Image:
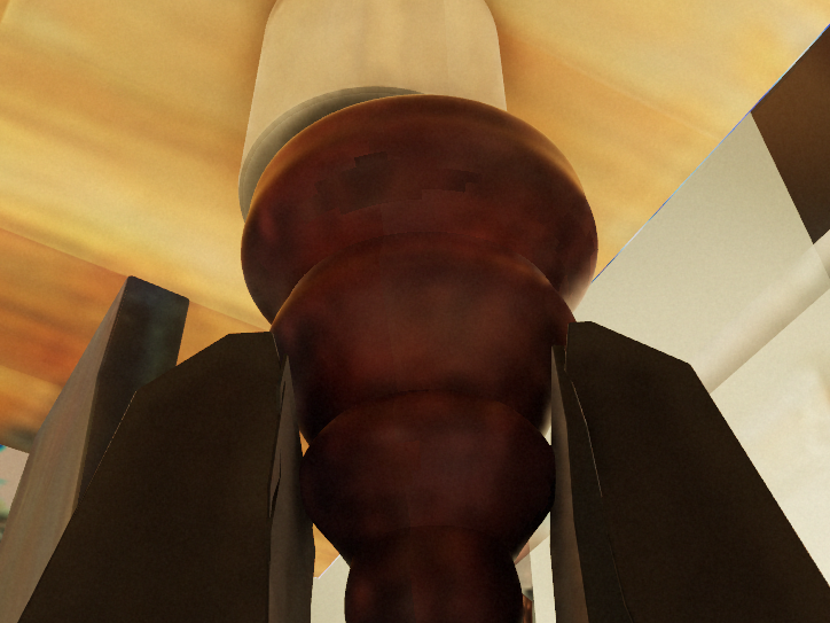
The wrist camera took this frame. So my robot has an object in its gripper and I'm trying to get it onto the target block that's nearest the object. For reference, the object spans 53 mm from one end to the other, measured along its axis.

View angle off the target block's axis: 40 degrees
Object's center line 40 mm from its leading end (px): (432, 586)
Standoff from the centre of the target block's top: 2.2 mm
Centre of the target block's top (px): (376, 205)
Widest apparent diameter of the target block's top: 279 px
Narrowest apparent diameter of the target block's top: 215 px
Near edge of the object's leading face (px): (420, 83)
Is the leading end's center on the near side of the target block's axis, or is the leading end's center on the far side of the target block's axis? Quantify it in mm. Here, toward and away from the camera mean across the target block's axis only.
Near side, 2.6 mm
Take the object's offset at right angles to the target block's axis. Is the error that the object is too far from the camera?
No
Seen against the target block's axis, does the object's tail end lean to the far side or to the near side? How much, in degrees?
Far side, 7 degrees
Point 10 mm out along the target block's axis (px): (374, 272)
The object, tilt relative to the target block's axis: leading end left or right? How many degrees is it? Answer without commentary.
Left, 1 degree
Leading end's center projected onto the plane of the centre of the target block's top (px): (416, 185)
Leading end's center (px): (416, 199)
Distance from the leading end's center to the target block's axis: 4.8 mm
